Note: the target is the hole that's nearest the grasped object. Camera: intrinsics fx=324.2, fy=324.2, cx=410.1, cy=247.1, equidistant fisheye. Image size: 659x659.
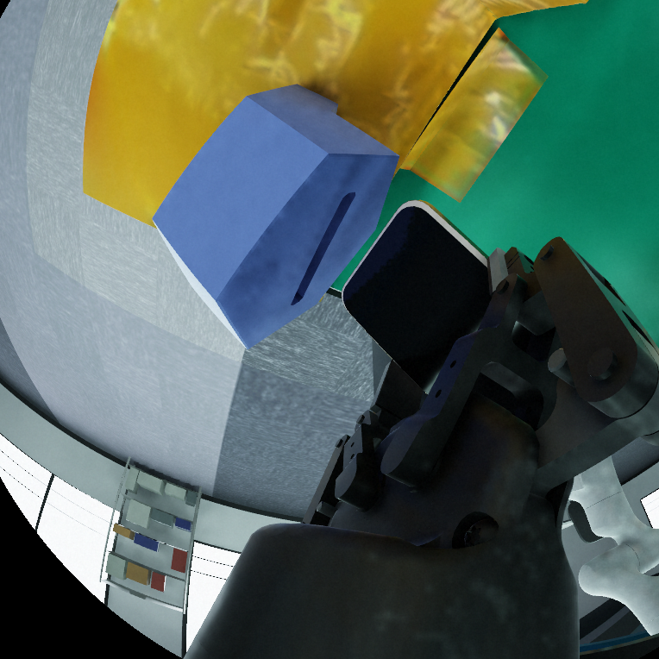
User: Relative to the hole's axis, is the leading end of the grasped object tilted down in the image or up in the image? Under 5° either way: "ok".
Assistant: up

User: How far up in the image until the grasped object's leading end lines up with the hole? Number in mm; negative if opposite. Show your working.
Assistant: Leading end at (371, 247), hole at (319, 254)
Gap along the axis ≈ 20.2 mm
Pushed straight in, it lands at (342, 224)
Its miss has a component of 37.5 px up in the image
Scale that way ≈ 1.89 px/mm
Offset = 37.5 / 1.89 = 19.8 mm
Answer: -19.8

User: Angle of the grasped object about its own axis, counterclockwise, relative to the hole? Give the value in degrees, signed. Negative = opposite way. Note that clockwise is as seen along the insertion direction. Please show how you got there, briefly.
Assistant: Across its leading end, its midline runs from (342, 288) to (406, 199)
Matched to the hole, that would run from (343, 288) to (405, 199)
So it's rolled about 2° clockwise
Answer: -2

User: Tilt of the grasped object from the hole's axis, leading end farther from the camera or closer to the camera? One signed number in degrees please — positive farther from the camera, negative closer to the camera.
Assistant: 5
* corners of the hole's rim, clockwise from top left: (344, 194), (357, 191), (301, 300), (289, 307)
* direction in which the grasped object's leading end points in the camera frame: [-0.69, -0.68, 0.24]
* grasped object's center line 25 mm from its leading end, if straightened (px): (410, 277)
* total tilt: 9°
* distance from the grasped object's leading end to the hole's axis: 19.8 mm
